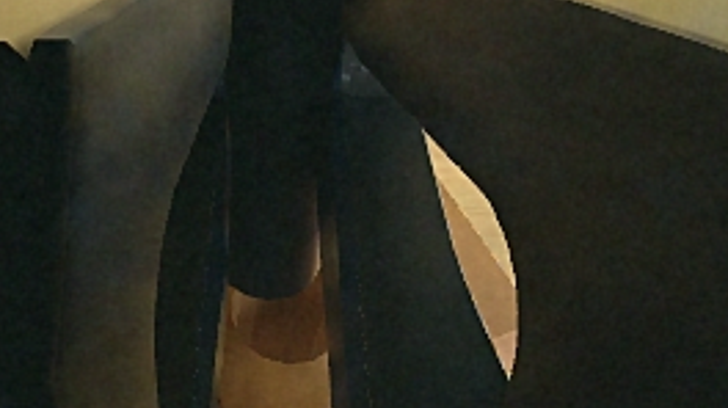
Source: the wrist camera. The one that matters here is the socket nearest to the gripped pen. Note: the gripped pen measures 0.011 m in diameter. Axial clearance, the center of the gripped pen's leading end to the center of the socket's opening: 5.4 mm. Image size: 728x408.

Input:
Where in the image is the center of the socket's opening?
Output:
[288, 310]

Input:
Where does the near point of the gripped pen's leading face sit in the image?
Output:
[258, 306]

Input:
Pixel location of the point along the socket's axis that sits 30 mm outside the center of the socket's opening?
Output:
[328, 141]

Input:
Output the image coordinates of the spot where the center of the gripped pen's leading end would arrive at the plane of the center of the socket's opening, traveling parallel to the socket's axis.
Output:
[263, 294]

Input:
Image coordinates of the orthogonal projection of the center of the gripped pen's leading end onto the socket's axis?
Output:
[294, 286]

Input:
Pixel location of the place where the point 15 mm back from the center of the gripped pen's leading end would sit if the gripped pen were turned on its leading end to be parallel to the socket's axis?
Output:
[283, 187]

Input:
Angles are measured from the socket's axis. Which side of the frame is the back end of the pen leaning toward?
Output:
Left

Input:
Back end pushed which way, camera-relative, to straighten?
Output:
Toward the camera.

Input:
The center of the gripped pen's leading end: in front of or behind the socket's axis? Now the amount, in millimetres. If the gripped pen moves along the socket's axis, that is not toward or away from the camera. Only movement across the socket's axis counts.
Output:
1.3 mm behind

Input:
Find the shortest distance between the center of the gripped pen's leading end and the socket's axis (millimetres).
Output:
3.4
